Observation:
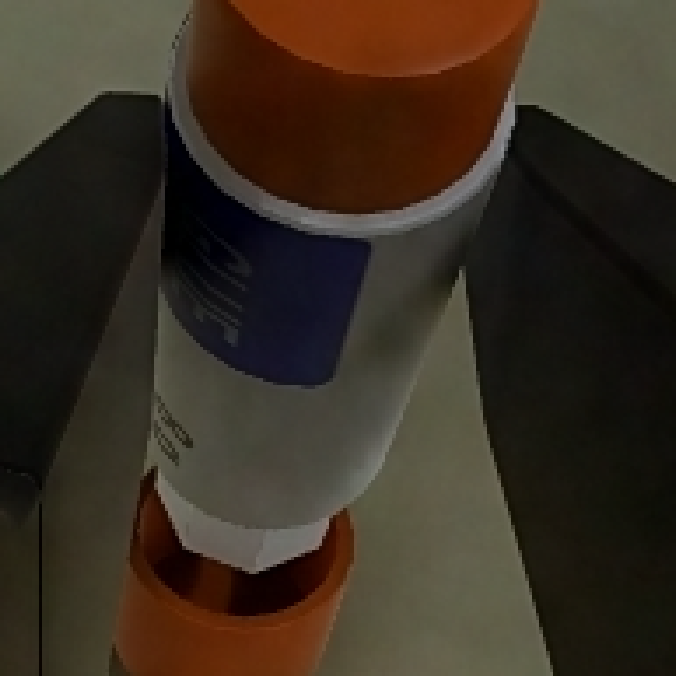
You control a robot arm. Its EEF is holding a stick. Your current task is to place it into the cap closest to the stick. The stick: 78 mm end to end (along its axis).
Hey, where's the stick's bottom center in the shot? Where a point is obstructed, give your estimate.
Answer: [249, 486]

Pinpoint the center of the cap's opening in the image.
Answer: [238, 532]

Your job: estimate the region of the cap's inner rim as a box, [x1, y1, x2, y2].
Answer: [138, 452, 337, 617]

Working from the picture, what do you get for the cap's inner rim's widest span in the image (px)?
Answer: 201 px

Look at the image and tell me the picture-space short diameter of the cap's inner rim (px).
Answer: 162 px

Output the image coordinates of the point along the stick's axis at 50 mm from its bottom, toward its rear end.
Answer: [315, 210]

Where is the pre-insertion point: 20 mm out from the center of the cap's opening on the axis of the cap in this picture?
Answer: [266, 405]

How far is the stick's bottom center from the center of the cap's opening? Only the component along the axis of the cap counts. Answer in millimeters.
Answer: 5.0 mm

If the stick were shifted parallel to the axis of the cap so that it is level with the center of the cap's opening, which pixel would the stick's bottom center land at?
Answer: [243, 516]

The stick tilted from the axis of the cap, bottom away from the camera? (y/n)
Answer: yes

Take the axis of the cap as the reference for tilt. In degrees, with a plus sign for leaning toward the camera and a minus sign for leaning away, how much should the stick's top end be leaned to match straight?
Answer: -13.3°

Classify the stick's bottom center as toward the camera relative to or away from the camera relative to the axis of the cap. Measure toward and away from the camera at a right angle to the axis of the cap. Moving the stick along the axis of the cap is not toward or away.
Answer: away

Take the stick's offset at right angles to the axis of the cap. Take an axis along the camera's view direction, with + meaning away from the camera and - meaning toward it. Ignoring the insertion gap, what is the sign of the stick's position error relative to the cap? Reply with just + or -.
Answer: +
